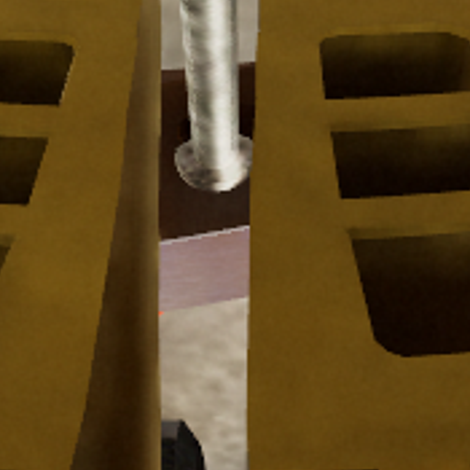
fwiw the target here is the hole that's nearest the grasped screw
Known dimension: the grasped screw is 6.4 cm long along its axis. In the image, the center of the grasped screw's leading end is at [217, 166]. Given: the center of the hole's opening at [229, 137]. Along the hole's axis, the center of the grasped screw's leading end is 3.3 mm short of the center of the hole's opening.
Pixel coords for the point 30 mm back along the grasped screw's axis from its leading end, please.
[211, 50]

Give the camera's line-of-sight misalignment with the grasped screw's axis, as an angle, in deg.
23°

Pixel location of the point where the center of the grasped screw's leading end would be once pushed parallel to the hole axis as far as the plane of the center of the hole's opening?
[218, 175]

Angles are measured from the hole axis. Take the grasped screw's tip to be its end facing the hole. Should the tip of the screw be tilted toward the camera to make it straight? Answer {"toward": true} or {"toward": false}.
{"toward": false}

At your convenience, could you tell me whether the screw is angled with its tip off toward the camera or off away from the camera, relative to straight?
Toward

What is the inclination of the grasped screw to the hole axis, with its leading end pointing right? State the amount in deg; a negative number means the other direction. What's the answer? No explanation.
-1

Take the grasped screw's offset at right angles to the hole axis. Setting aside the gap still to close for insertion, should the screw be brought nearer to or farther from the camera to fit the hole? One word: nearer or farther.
farther

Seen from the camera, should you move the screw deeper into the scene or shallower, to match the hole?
Deeper
